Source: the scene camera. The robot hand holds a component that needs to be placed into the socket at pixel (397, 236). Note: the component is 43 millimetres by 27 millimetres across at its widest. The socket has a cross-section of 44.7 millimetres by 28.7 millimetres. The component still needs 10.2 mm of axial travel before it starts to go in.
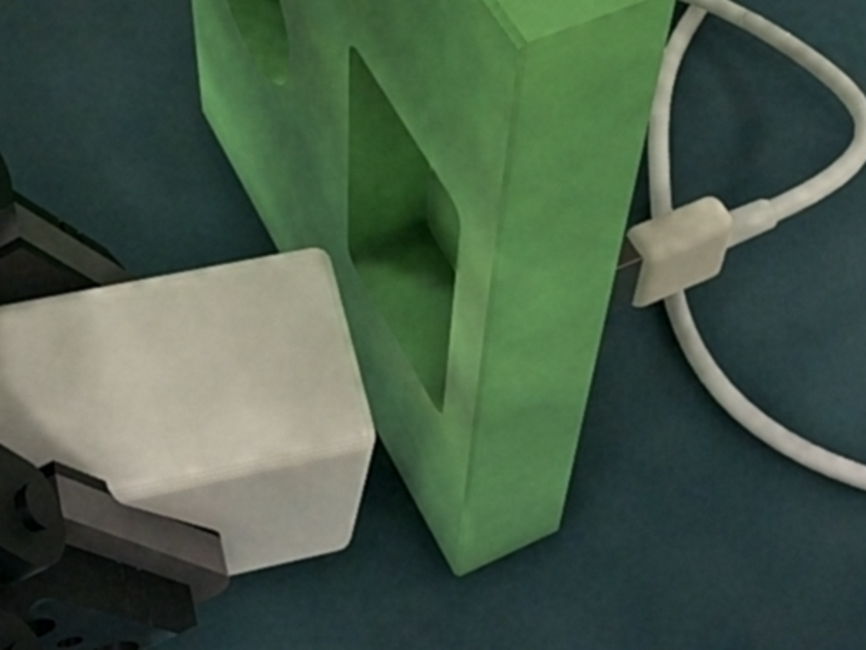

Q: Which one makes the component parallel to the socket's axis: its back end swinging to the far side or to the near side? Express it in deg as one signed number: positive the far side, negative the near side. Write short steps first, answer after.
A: If it were straight, the component would be seen about 78° from end-on
It's seen about 82° from end-on
Its back end leans 82 - 78 = 4° to the far side, so its leading end points to the near side
Answer: -4

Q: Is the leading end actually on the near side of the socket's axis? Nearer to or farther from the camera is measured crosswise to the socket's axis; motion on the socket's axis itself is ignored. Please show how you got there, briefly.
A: Leading end at (341, 403), socket at (397, 236)
Gap along the axis ≈ 10.2 mm
Pushed straight in, it lands at (410, 373)
Its miss has a component of 38.6 px to the far side
Scale that way ≈ 2.08 px/mm
Offset = 38.6 / 2.08 = 18.6 mm
Answer: No

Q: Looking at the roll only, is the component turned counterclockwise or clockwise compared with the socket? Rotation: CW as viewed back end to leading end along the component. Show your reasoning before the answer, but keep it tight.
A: Across its leading end, its midline runs from (318, 311) to (365, 500)
Matched to the socket, that would run from (317, 319) to (366, 493)
So it's rolled about 9° clockwise
Answer: Clockwise

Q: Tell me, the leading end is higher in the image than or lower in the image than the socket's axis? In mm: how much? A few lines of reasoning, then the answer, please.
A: Leading end at (341, 403), socket at (397, 236)
Gap along the axis ≈ 10.2 mm
Pushed straight in, it lands at (410, 373)
Its miss has a component of 131.5 px toward the bottom of the picture
Scale that way ≈ 7.83 px/mm
Offset = 131.5 / 7.83 = 16.8 mm
Answer: Lower, 16.8 mm

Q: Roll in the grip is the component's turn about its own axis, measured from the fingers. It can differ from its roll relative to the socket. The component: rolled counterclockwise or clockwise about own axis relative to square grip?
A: Clockwise

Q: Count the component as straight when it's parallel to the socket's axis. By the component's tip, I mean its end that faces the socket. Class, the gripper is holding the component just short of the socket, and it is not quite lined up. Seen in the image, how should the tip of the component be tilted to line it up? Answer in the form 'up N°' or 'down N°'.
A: up 11°

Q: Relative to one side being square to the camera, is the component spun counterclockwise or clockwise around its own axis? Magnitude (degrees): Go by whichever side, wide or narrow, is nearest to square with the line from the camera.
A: Counterclockwise, 20°

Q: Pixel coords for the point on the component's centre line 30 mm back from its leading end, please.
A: (111, 451)

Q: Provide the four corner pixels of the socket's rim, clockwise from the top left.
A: (349, 37), (461, 213), (442, 419), (347, 254)

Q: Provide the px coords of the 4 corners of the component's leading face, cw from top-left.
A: (328, 239), (380, 441), (352, 550), (309, 372)

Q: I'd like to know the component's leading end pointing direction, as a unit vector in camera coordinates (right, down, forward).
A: [0.96, -0.16, 0.23]

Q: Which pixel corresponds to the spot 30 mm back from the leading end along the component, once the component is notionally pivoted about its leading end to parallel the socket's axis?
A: (123, 494)

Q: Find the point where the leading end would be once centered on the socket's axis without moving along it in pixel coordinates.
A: (322, 266)

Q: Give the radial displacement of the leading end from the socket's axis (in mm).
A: 25.0 mm
